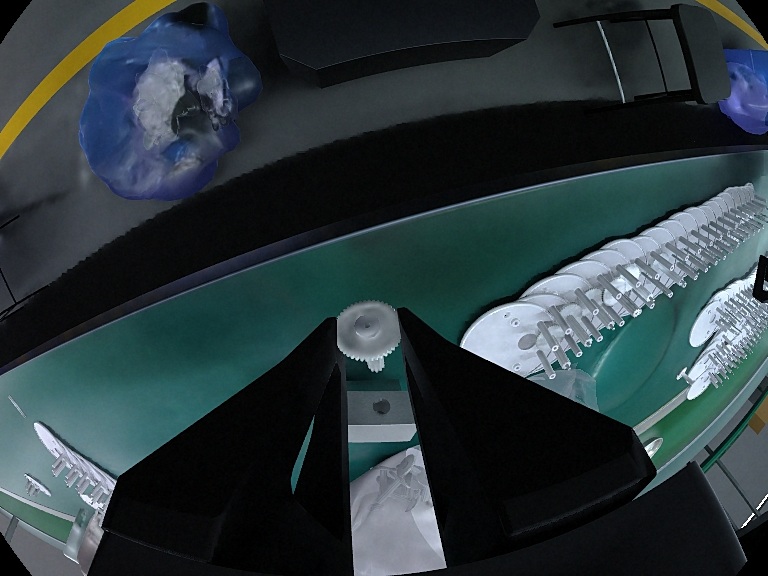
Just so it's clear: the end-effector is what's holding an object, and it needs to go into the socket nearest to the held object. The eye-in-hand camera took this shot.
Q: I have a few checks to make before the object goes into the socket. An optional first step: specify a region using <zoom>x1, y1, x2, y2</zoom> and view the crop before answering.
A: <zoom>320, 310, 450, 440</zoom>
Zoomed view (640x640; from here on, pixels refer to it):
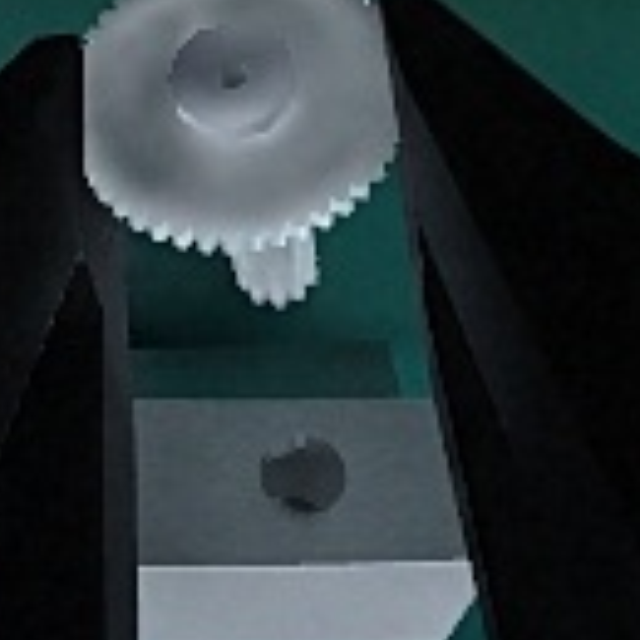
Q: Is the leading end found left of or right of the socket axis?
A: Left
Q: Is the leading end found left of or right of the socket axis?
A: Left
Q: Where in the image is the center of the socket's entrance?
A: [302, 475]
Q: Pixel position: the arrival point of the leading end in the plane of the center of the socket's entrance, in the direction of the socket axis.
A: [251, 444]
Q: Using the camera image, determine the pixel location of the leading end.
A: [277, 271]
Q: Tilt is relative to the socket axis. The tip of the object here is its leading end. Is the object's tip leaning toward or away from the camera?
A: It's leaning away from the camera.
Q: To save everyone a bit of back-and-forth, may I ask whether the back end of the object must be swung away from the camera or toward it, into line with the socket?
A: Away
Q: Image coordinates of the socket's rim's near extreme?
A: [295, 515]
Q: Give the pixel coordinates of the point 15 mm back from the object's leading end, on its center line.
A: [255, 174]
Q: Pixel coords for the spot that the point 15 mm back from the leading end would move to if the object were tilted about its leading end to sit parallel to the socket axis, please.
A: [294, 163]
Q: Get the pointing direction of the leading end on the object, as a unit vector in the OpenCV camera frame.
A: [0.08, 0.63, 0.77]
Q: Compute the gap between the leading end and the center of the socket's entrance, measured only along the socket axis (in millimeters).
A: 34.1
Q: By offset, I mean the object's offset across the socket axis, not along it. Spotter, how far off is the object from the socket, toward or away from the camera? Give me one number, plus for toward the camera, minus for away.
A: -2.1 mm
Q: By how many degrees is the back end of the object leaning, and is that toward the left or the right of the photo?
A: 9°, toward the left.
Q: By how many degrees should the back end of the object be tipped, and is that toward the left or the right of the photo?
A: 9°, toward the right.
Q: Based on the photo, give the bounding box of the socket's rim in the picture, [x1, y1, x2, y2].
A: [259, 435, 346, 515]
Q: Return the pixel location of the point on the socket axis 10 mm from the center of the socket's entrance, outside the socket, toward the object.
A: [312, 434]
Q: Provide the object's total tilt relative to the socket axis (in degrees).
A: 10
